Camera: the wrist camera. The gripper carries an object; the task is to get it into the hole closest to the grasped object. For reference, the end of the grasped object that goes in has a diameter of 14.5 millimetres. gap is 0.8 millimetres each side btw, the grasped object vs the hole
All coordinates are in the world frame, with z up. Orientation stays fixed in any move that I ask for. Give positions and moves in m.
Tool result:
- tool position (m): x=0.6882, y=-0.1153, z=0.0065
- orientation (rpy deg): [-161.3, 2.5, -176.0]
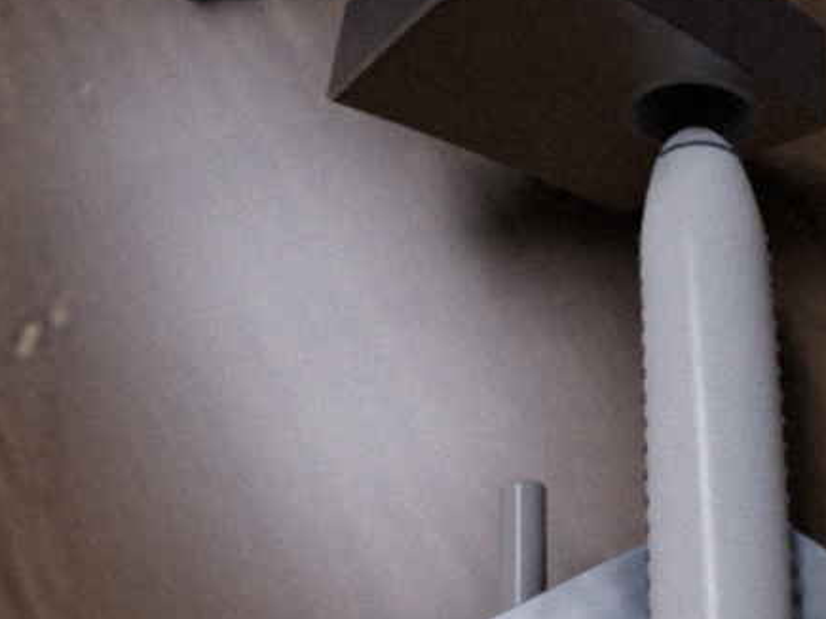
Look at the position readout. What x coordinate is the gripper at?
0.6882 m
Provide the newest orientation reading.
[-161.3, 2.5, -176.0]
